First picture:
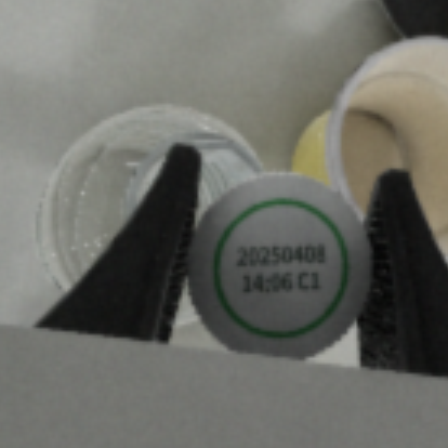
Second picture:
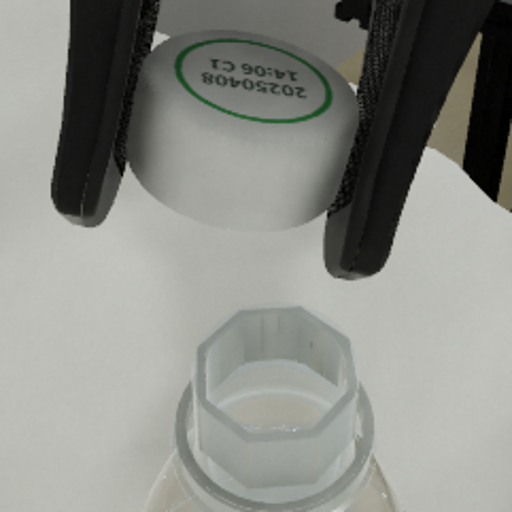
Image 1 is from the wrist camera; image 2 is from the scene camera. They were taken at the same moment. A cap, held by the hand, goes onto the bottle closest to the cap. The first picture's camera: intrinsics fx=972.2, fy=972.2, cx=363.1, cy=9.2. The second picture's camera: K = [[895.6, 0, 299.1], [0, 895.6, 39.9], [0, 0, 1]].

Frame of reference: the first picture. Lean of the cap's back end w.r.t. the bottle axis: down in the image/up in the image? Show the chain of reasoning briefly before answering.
Leading end at (277, 260)
10 mm back along its center line: (280, 265)
If it were straight, that would be at (293, 260)
The difference has a component of 4.9 px down in the image
At about 6.14 px/mm, that's 4.9 / 6.14 = 0.8 mm
Its back end leans asin(0.8 / 10) = 5° that way, so its leading end points up in the image
So: down
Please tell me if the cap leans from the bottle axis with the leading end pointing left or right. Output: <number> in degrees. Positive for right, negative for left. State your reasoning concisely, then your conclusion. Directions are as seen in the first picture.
Leading end at (277, 260)
10 mm back along its center line: (280, 265)
If it were straight, that would be at (293, 260)
The difference has a component of 12.3 px left
At about 5.73 px/mm, that's 12.3 / 5.73 = 2.1 mm
Its back end leans asin(2.1 / 10) = 12° that way, so its leading end points right
So: 12
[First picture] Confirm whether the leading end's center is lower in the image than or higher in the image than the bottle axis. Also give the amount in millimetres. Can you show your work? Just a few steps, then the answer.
Leading end at (277, 260), bottle at (212, 200)
Gap along the axis ≈ 29.5 mm
Pushed straight on, it lands at (239, 260)
Its miss has a component of 59.3 px down in the image
Scale that way ≈ 4.97 px/mm
Offset = 59.3 / 4.97 = 11.9 mm
So: lower, 11.9 mm
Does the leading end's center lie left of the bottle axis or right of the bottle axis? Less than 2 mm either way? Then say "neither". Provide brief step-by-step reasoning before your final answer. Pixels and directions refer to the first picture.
Leading end at (277, 260), bottle at (212, 200)
Gap along the axis ≈ 29.5 mm
Pushed straight on, it lands at (239, 260)
Its miss has a component of 28.6 px right
Scale that way ≈ 4.78 px/mm
Offset = 28.6 / 4.78 = 6.0 mm
So: right
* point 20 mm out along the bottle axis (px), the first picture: (234, 194)
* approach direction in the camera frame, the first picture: [-0.35, 0.23, 0.91]
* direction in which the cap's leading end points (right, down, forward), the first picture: [-0.13, 0.17, 0.98]
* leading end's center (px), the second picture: (233, 162)
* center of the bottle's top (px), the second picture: (275, 365)
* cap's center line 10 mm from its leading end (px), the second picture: (248, 104)
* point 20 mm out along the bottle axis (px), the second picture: (276, 270)
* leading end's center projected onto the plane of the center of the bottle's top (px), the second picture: (236, 305)
